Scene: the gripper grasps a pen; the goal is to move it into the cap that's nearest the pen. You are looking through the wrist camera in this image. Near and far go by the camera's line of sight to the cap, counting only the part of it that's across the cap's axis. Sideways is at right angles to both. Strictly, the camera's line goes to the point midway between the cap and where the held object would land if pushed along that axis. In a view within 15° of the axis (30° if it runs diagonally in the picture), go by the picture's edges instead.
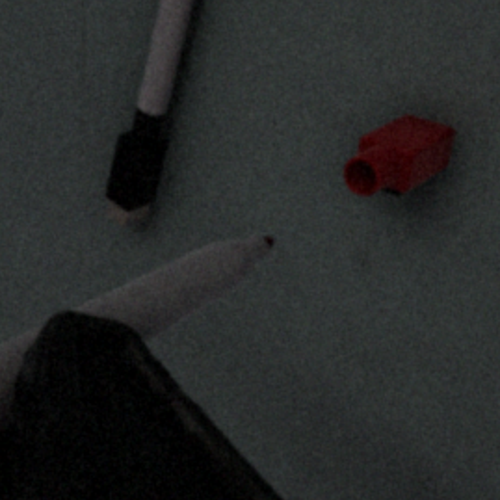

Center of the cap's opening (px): (361,176)
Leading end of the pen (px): (270,240)
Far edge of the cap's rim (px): (349,183)
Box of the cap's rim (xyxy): [346, 160, 376, 192]
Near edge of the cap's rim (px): (373,169)
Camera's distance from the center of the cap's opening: 19.6 cm
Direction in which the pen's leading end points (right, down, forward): [0.55, -0.17, 0.82]
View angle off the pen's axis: 32 degrees
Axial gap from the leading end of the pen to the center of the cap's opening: 37.0 mm
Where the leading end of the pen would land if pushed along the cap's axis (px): (364,186)

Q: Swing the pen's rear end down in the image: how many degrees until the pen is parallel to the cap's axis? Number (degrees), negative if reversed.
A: 1

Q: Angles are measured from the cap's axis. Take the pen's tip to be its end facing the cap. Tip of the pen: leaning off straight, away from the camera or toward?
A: Away

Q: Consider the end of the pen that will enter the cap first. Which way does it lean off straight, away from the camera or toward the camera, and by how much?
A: Away from the camera, 9°
